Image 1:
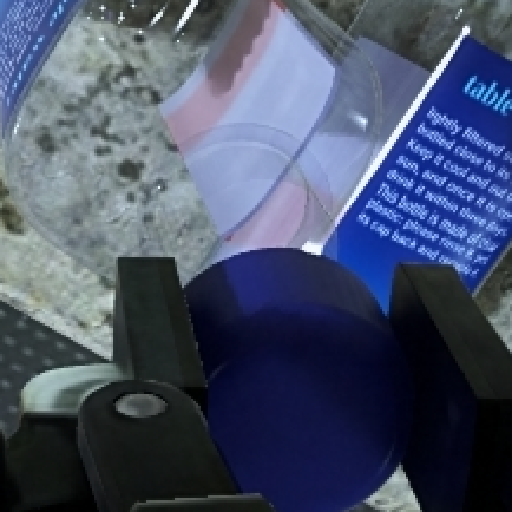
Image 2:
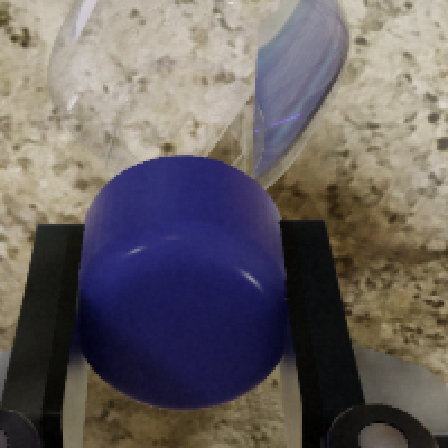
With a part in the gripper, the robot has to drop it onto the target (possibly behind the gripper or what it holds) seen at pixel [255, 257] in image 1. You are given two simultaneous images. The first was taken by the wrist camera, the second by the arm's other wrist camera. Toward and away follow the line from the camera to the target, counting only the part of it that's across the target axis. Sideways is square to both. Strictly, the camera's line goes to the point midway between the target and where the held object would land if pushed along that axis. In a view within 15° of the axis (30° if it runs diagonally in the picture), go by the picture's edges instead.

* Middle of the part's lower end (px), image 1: (270, 354)
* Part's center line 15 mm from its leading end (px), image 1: (289, 412)
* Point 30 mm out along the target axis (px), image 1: (308, 361)
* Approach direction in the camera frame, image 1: [-0.12, -0.45, 0.89]
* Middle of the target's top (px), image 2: (175, 170)
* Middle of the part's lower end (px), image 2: (182, 243)
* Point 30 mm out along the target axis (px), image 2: (155, 272)
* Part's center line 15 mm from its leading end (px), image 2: (182, 309)
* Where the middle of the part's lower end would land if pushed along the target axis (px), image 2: (195, 162)
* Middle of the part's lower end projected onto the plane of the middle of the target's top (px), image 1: (230, 268)
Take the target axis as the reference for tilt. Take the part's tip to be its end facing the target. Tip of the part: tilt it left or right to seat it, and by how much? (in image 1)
Left by 3.2°
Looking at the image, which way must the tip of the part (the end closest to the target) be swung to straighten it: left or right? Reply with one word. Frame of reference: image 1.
left
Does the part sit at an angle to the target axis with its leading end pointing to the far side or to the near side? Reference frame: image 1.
Far side
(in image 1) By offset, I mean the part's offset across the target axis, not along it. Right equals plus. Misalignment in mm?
-4.1 mm
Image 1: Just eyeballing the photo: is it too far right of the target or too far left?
It's too far left.
